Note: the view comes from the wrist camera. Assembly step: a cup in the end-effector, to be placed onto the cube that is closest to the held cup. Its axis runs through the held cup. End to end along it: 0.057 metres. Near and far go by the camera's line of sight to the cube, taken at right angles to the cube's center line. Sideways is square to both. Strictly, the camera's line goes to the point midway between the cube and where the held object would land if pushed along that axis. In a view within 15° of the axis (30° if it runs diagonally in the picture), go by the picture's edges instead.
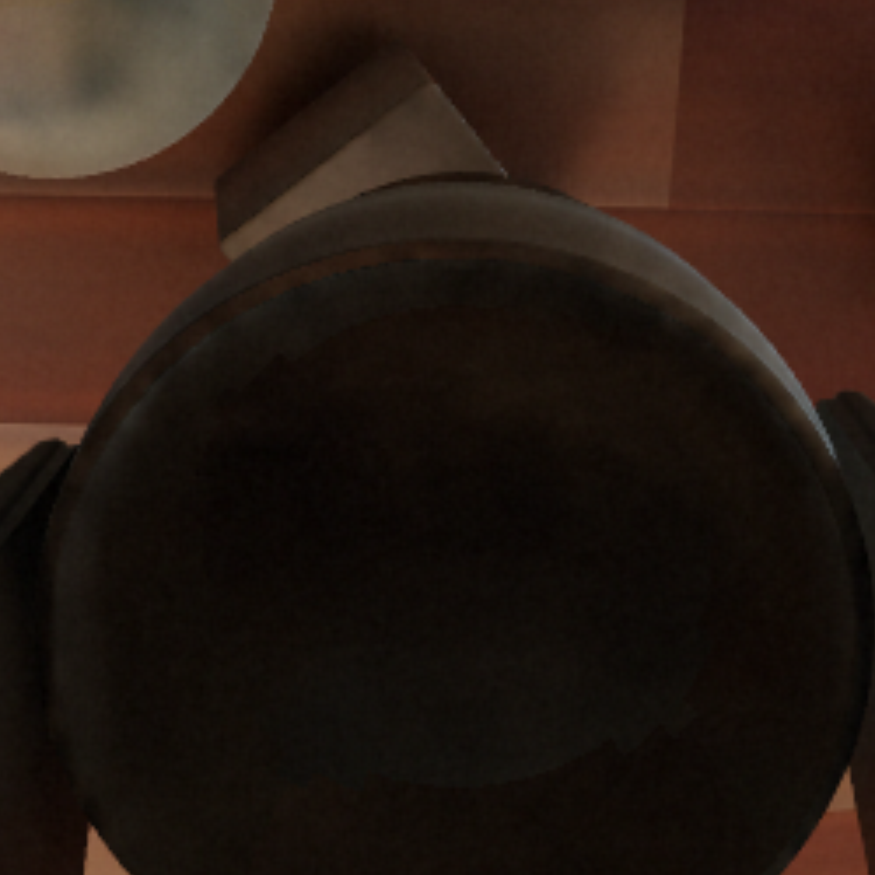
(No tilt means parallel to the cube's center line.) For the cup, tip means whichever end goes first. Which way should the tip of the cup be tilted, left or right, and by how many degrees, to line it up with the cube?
Left, 6 degrees

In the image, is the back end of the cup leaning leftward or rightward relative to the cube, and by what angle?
Leftward, 6°

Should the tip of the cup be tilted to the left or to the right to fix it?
The tip should be tilted to the left.

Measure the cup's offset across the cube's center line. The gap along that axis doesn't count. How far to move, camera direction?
1 mm toward the camera.

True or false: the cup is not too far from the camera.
False

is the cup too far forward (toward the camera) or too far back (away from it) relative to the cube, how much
too far back, 1 mm

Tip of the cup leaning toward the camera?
No

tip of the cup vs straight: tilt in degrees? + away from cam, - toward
+9°
